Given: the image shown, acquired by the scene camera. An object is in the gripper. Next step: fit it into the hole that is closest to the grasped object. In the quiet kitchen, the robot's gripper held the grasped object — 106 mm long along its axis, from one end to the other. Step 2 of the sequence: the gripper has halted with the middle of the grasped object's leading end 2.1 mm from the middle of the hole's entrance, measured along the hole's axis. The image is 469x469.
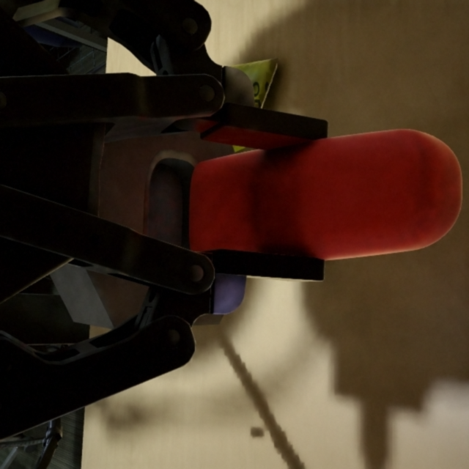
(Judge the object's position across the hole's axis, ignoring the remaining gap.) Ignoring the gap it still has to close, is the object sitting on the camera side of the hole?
No
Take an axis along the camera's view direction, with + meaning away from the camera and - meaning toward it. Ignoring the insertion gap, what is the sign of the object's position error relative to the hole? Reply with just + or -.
+
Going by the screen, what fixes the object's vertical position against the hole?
Bring it lower
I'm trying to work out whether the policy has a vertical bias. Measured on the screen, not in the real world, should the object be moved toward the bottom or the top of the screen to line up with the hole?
Bottom
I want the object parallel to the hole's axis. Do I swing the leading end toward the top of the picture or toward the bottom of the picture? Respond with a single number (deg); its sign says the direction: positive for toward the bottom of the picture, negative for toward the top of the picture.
-1
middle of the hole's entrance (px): (175, 219)
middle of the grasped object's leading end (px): (208, 213)
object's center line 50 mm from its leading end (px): (298, 202)
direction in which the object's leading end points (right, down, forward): [-0.64, 0.05, 0.77]
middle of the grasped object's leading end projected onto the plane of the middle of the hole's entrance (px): (205, 214)
